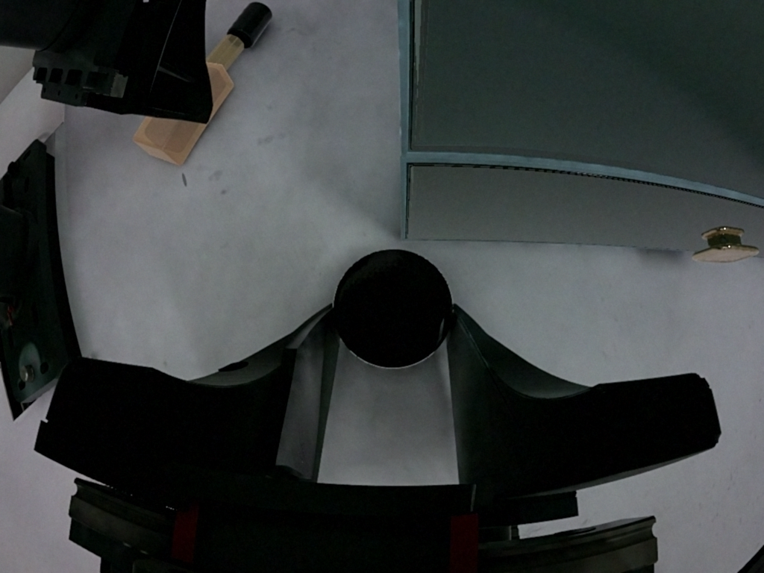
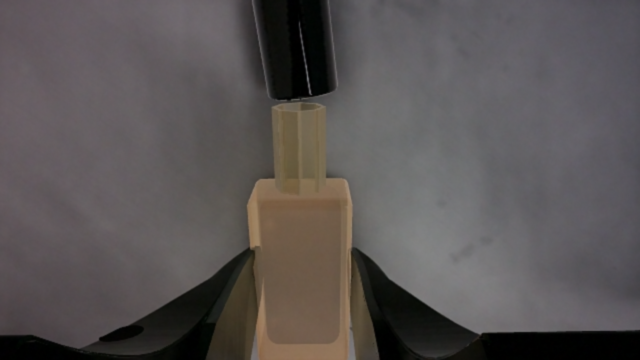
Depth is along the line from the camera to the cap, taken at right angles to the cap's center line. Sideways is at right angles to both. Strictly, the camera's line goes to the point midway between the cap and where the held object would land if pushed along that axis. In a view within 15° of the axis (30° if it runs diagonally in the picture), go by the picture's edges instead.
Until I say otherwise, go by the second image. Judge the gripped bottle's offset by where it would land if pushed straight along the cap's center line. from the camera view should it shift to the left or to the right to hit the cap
to the right
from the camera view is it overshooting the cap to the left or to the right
to the left
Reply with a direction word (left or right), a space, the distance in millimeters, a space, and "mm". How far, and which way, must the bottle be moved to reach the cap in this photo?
right 2 mm
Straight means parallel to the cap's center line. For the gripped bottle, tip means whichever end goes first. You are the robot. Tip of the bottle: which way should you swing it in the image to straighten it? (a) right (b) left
b
